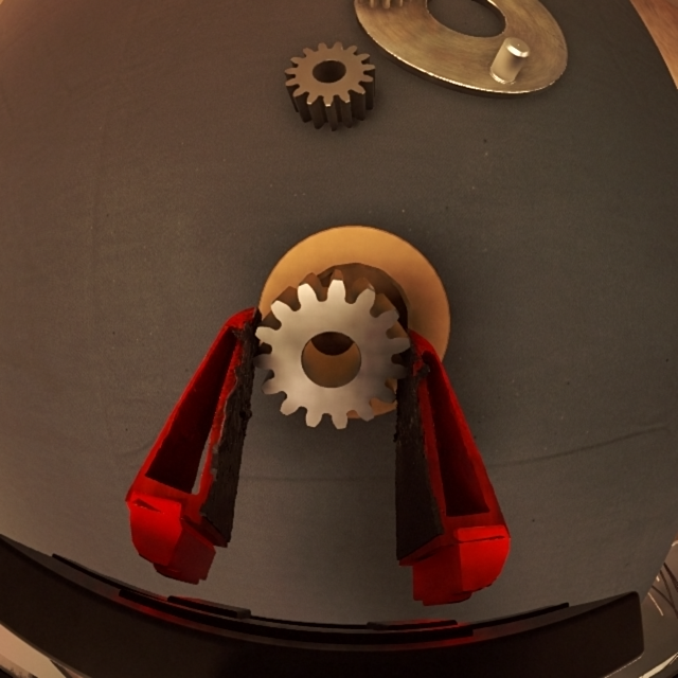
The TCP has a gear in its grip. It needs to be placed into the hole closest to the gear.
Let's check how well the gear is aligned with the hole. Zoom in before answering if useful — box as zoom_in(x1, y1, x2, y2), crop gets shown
zoom_in(250, 190, 530, 470)
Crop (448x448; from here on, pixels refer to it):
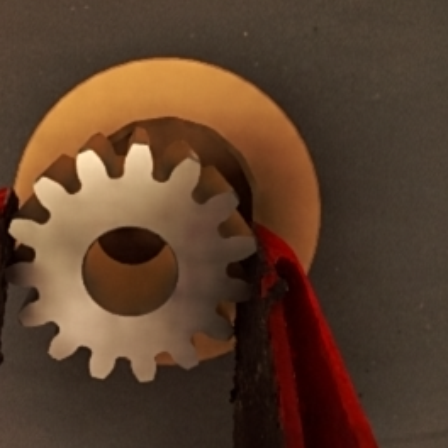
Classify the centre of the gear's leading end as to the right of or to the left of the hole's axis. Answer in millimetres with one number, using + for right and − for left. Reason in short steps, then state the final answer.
Leading end at (132, 229), hole at (164, 213)
Gap along the axis ≈ 9.8 mm
Pushed straight in, it lands at (136, 226)
Its miss has a component of 28.3 px left
Scale that way ≈ 4.47 px/mm
Offset = 28.3 / 4.47 = 6.3 mm
Answer: -6.3
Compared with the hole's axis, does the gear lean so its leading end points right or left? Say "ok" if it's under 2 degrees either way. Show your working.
Leading end at (132, 229)
20 mm back along its center line: (130, 261)
If it were straight, that would be at (120, 240)
The difference has a component of 9.4 px right
At about 5.86 px/mm, that's 9.4 / 5.86 = 1.6 mm
Its rear end leans asin(1.6 / 20) = 5° that way, so its leading end points left
Answer: left
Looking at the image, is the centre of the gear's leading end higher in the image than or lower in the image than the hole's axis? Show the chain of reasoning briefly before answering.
Leading end at (132, 229), hole at (164, 213)
Gap along the axis ≈ 9.8 mm
Pushed straight in, it lands at (136, 226)
Its miss has a component of 12.7 px toward the bottom of the picture
Scale that way ≈ 4.45 px/mm
Offset = 12.7 / 4.45 = 2.9 mm
Answer: lower
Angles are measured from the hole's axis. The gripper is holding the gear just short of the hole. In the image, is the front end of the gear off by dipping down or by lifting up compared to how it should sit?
up
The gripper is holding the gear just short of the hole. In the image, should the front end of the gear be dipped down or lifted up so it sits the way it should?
down
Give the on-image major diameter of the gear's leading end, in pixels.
203 px
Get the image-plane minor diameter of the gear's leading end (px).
193 px
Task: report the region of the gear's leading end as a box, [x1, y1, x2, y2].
[30, 127, 232, 321]
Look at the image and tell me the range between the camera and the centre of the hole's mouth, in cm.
12.0 cm
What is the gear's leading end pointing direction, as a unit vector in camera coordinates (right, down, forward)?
[0.00, -0.29, 0.96]
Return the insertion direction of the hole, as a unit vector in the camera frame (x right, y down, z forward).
[0.08, -0.10, 0.99]
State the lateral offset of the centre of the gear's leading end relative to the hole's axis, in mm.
6.9 mm
